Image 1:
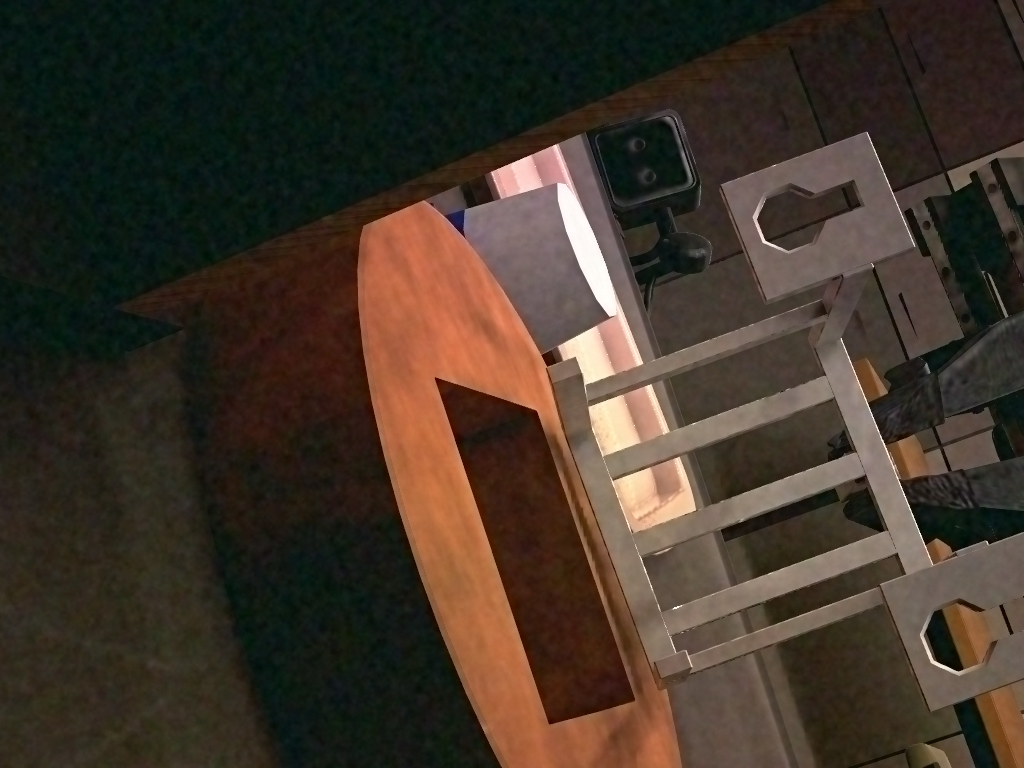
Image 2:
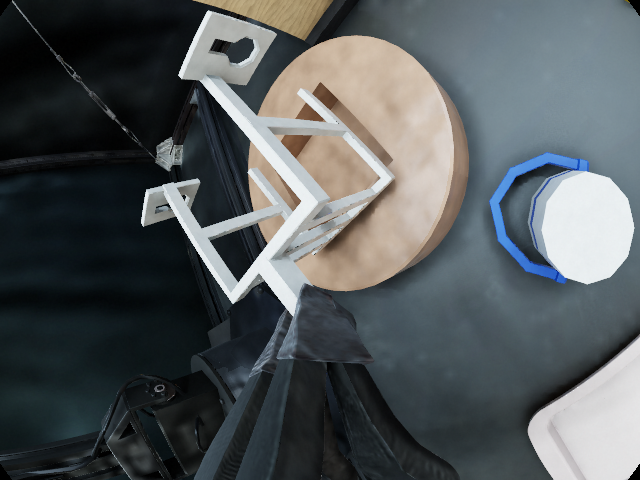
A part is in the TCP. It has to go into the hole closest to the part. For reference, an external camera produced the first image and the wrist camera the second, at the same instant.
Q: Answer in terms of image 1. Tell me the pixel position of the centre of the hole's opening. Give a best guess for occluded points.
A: [542, 550]
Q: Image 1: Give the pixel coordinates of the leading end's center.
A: [605, 540]
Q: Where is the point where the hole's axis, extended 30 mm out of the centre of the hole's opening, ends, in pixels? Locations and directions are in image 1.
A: [669, 503]
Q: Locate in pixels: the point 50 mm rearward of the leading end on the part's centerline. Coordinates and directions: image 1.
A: [817, 463]
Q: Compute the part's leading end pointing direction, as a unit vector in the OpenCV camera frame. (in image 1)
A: [-0.94, 0.34, 0.00]
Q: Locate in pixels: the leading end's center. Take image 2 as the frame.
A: [313, 172]
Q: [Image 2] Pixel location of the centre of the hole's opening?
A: [318, 158]
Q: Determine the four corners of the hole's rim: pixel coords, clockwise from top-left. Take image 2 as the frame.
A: [320, 81], [393, 159], [317, 241], [269, 160]
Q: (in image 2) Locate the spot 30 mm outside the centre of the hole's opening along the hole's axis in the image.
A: [281, 154]
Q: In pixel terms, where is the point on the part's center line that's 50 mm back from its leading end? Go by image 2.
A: [250, 184]
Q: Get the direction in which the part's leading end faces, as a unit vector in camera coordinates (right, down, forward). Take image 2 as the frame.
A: [0.54, -0.30, 0.79]
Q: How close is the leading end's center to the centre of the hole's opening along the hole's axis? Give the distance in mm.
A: 11.5 mm
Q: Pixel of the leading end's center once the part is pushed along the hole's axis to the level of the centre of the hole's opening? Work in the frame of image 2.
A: [326, 173]
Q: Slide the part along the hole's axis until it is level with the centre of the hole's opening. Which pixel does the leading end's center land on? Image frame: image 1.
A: [558, 557]
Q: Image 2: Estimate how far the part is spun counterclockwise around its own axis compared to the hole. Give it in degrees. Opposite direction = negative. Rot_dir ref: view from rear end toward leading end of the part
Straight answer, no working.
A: -0.6
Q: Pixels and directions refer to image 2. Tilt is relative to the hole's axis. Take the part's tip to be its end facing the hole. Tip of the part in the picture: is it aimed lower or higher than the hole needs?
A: higher
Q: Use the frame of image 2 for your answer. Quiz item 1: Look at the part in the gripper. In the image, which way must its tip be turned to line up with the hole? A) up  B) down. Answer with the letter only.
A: B
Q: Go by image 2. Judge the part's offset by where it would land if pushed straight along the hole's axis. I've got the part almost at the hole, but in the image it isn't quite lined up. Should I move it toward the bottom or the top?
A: top
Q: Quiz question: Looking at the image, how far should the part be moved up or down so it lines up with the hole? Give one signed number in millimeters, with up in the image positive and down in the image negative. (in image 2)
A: +8.6 mm
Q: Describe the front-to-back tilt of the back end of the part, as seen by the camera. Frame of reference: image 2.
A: Leaning toward the camera
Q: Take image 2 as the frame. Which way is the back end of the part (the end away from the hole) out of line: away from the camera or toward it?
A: Toward it
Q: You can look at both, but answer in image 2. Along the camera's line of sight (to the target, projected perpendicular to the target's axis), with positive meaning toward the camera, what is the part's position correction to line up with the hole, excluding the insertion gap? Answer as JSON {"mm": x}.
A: {"mm": -8.2}
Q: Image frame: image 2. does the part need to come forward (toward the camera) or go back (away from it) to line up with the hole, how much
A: back, 8.2 mm
